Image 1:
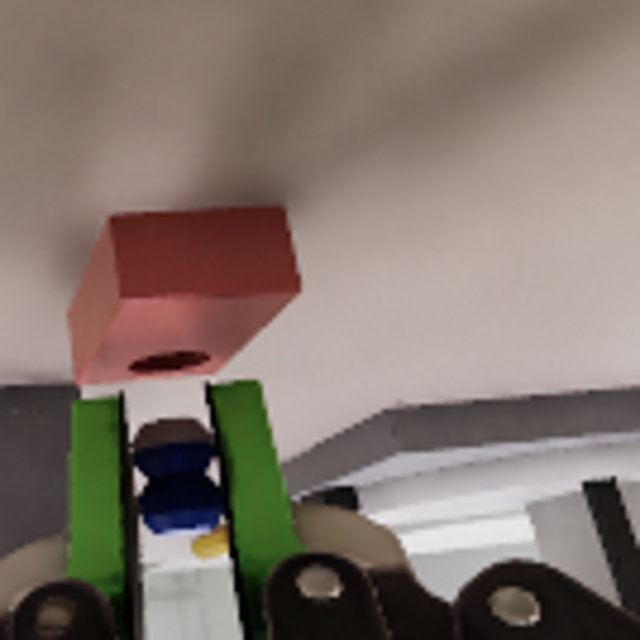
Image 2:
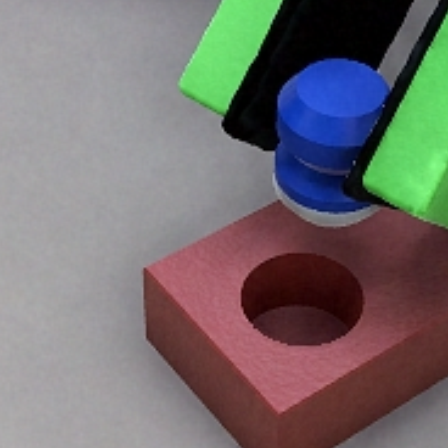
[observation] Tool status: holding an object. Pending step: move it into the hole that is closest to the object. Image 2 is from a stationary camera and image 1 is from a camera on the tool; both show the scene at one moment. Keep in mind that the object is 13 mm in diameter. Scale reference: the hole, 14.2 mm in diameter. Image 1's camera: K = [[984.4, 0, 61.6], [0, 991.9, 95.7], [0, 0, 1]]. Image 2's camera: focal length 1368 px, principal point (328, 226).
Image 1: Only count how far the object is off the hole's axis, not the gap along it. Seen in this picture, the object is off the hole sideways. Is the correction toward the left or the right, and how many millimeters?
Toward the right, 1.5 mm
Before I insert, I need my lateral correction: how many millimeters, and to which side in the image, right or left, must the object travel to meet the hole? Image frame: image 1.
1.5 mm, right
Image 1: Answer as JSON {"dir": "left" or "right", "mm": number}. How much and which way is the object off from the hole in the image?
{"dir": "left", "mm": 1.5}
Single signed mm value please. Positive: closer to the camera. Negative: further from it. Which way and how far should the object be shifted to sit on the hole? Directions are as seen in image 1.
-6.1
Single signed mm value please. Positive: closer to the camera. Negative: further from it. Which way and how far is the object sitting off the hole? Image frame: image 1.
6.1
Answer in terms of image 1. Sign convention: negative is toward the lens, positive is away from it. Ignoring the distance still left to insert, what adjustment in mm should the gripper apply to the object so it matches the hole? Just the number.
6.1
